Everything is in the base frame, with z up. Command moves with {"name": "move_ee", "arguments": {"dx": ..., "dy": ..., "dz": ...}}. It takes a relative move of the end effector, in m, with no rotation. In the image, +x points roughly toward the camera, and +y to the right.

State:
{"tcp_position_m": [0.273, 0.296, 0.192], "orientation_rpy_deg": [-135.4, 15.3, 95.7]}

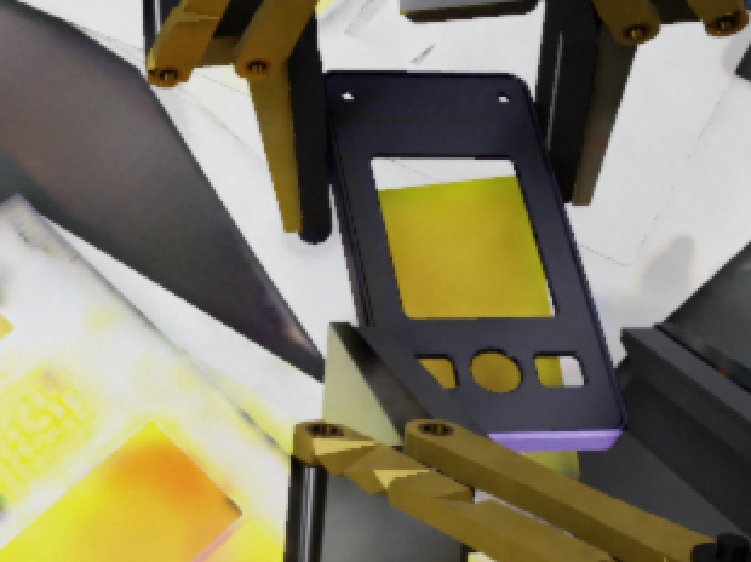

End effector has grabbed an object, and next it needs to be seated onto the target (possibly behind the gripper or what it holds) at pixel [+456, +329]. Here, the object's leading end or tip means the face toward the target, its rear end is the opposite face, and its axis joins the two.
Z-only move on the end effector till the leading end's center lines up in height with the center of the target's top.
{"name": "move_ee", "arguments": {"dx": 0.000, "dy": 0.000, "dz": -0.021}}
